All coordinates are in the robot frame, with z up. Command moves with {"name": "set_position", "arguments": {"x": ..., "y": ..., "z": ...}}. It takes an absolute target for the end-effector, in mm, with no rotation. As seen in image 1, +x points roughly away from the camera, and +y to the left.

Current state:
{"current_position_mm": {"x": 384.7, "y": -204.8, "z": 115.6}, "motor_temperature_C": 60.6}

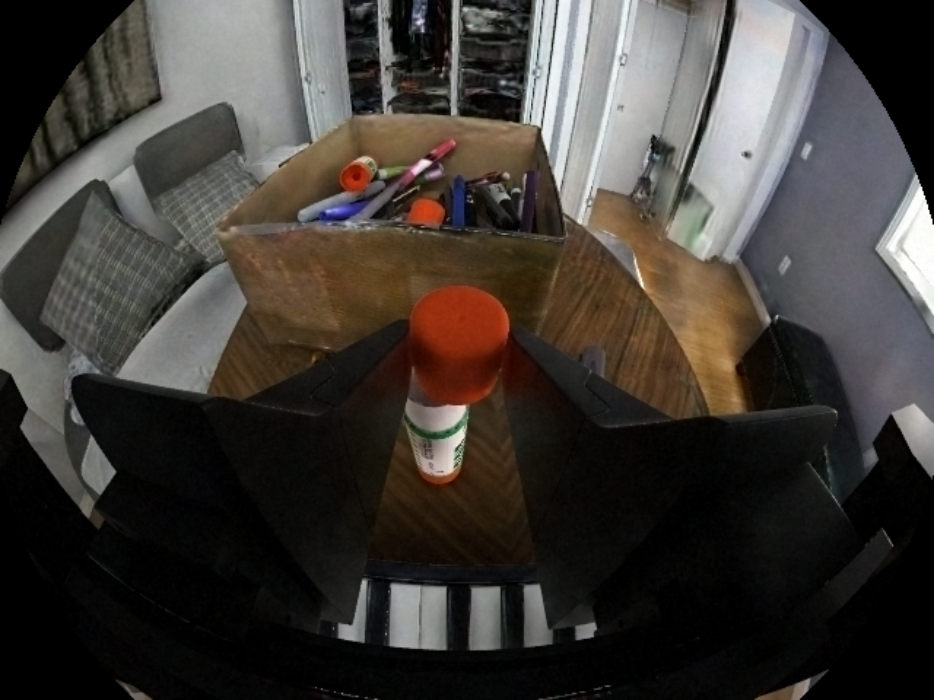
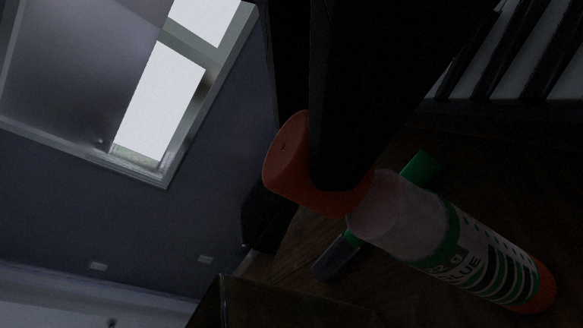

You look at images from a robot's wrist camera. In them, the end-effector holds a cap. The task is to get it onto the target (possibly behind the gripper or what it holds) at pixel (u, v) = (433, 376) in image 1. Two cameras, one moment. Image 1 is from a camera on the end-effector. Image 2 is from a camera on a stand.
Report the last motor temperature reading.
60.6 C
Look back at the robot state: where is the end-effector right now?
{"x": 384.7, "y": -204.8, "z": 115.6}
